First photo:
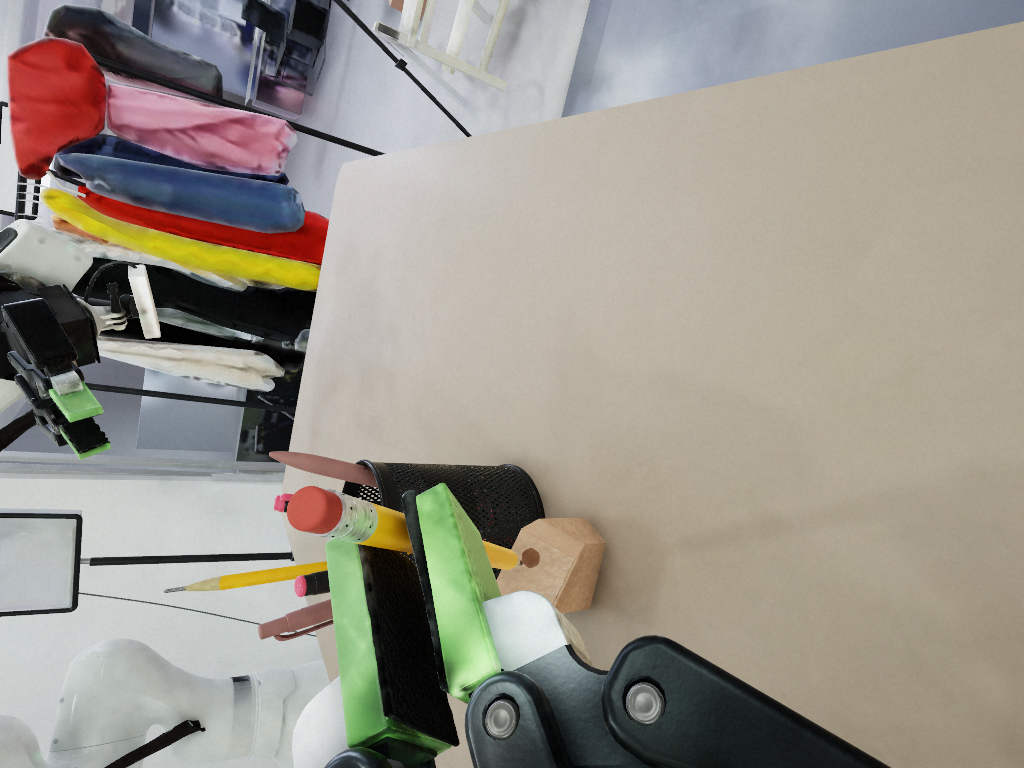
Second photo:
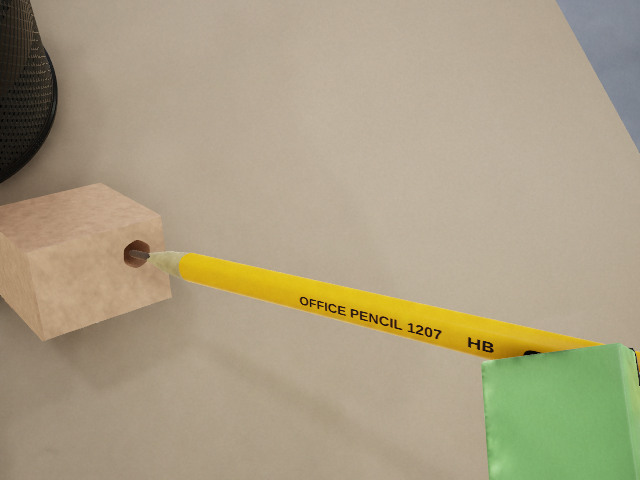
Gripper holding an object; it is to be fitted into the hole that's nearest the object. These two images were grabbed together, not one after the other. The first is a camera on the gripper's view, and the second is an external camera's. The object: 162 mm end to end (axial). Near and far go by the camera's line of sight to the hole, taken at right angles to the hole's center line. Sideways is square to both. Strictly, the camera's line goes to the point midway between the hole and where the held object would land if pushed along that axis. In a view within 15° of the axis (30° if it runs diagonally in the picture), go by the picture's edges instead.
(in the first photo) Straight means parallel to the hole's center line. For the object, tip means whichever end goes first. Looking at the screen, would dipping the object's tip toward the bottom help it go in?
No

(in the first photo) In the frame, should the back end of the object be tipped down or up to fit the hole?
down

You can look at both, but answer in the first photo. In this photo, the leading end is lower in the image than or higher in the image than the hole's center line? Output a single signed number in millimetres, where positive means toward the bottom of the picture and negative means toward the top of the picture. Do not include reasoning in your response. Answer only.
+1.7

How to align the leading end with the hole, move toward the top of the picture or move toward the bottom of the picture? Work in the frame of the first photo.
up

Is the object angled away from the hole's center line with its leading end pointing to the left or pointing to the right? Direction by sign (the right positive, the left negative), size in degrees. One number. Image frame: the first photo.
0

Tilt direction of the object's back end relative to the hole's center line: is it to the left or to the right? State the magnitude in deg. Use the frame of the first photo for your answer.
0°

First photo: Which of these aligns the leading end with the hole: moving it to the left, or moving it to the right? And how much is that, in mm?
right, 3.3 mm

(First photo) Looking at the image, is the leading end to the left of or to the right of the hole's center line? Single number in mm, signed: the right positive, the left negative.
-3.3
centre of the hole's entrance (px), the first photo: (530, 558)
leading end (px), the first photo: (521, 563)
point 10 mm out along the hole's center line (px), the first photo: (526, 562)
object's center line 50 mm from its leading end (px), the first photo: (492, 555)
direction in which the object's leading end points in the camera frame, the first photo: [0.21, 0.35, 0.91]
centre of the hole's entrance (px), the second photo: (136, 254)
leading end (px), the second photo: (130, 252)
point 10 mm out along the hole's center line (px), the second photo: (152, 264)
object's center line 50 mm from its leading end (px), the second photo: (257, 283)
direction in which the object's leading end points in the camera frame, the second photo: [-0.75, -0.13, 0.65]
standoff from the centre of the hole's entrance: 2.9 mm
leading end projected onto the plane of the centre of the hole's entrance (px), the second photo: (125, 249)
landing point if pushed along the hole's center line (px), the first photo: (522, 561)

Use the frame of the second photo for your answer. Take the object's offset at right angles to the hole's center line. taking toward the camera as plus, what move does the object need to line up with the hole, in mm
-3.7 mm

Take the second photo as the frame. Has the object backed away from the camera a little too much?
No
